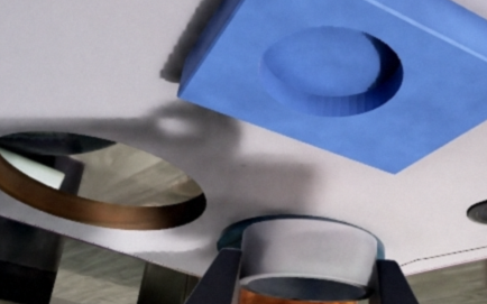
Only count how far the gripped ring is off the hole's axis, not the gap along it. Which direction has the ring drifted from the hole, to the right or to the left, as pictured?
It has drifted to the left.
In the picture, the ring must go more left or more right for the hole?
More right
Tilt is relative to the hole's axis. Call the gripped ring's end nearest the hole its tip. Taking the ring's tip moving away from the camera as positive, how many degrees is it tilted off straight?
-5.3°
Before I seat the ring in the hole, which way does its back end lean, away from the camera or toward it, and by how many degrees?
Away from the camera, by 5.3 degrees.
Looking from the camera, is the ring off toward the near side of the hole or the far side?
Far side
